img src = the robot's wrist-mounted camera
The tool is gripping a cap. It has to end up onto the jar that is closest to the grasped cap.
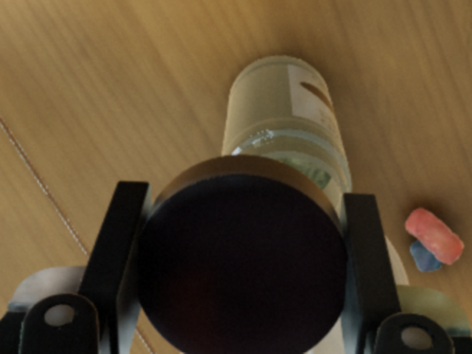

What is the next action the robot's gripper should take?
Tilt the cap's rear end 6 deg to the far side, pivoting on its leading end. Move the cap 10.6 mm right and 17.7 mm to the far side. Then guide it straight on.
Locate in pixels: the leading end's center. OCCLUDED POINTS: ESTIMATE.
(242, 248)
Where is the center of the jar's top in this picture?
(285, 210)
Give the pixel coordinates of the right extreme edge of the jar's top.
(351, 210)
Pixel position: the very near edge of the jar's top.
(285, 150)
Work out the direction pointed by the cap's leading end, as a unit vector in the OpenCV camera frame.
[0.05, -0.24, 0.97]
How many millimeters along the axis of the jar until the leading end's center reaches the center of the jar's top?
45.2 mm
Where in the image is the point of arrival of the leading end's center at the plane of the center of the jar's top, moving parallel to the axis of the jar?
(248, 156)
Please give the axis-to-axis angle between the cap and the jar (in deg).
6
